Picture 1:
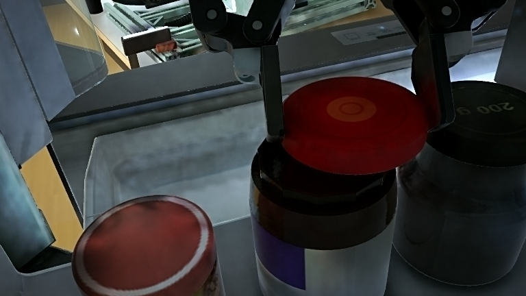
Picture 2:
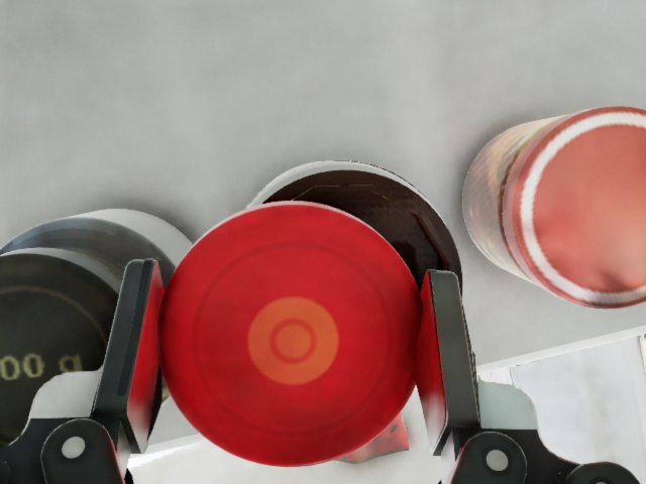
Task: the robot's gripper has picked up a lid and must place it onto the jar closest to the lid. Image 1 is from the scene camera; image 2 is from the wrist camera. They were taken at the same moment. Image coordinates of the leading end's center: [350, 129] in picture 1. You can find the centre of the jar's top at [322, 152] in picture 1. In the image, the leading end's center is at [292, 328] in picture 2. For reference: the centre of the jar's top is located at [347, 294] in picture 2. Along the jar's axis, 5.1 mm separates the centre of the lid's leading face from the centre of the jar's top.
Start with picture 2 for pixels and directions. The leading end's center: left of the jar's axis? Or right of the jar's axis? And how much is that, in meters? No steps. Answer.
left, 0.0141 m
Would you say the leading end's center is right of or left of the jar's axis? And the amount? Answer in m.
left, 0.0141 m
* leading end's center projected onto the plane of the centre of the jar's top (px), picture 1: [350, 139]
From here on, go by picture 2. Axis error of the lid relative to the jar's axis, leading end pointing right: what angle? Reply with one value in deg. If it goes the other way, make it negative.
-1.2
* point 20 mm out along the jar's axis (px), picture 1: [322, 113]
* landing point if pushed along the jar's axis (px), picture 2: [292, 323]
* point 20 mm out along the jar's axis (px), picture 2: [354, 311]
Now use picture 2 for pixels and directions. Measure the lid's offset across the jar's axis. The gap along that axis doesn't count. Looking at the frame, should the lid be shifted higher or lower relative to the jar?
Higher
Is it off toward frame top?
No
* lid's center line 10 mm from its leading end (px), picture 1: [351, 110]
